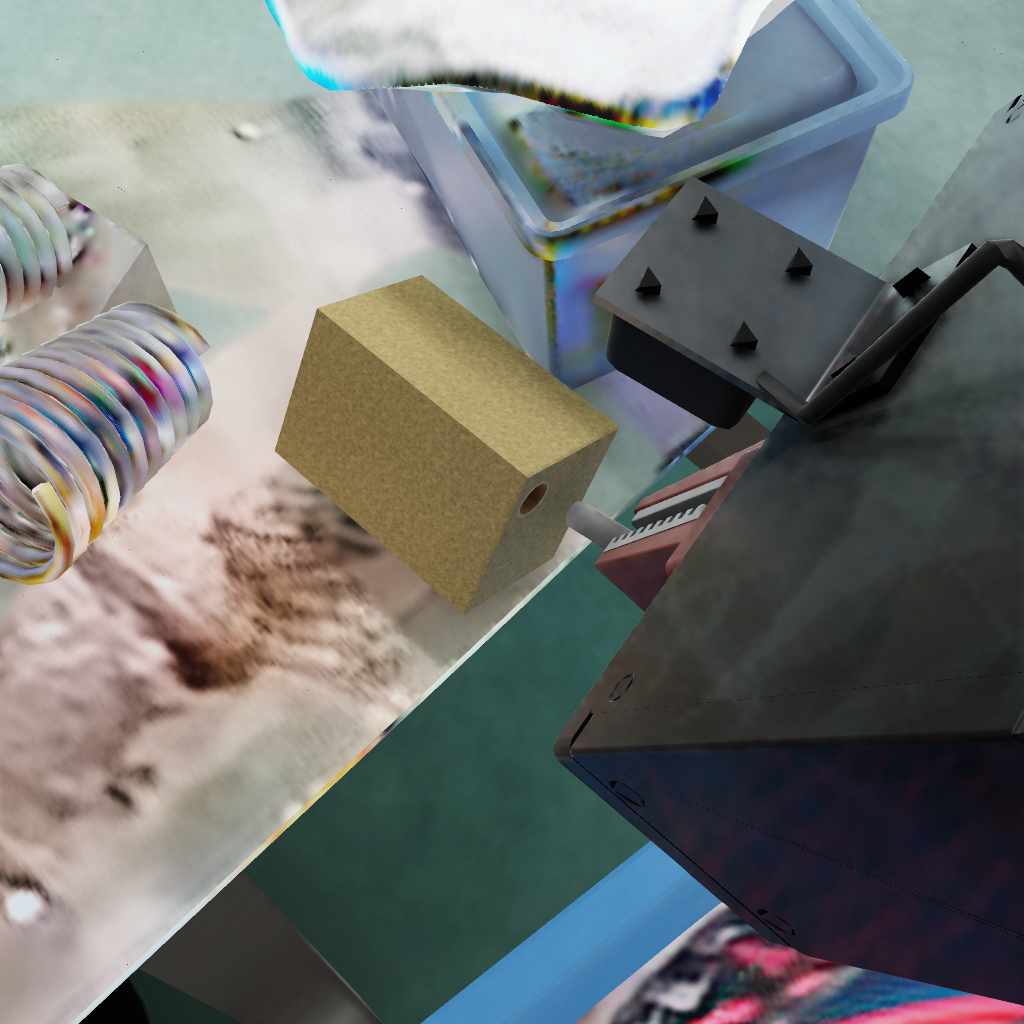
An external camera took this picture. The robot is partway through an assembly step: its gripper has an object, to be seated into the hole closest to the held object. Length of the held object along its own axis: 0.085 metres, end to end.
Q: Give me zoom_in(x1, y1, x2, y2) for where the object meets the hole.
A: zoom_in(470, 420, 620, 570)
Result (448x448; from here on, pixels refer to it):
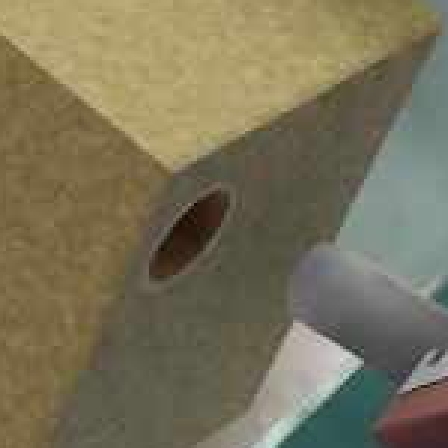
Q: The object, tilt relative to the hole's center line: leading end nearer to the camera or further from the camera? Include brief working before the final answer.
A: If it were straight, the object would be seen about 74° from end-on
It's seen about 79° from end-on
Its tail end leans 79 - 74 = 5° further from the camera, so its leading end points nearer to the camera
Answer: Nearer
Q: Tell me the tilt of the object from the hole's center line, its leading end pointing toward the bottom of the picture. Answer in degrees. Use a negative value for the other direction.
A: 8
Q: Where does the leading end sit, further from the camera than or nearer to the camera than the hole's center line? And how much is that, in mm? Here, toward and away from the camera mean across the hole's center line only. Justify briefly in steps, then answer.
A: Leading end at (297, 269), hole at (189, 236)
Gap along the axis ≈ 5.9 mm
Pushed straight in, it lands at (238, 221)
Its miss has a component of 27.9 px further from the camera
Scale that way ≈ 4.17 px/mm
Offset = 27.9 / 4.17 = 6.7 mm
Answer: 6.7 mm further
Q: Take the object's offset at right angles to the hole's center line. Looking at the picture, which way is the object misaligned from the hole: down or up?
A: Up
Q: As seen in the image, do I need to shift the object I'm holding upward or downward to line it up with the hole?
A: downward
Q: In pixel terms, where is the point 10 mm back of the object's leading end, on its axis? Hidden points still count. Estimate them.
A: (414, 339)
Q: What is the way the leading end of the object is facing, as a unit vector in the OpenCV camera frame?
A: [-0.83, -0.51, 0.22]
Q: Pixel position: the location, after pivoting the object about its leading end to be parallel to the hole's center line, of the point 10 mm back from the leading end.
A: (401, 352)
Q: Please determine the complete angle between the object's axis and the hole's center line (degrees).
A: 9
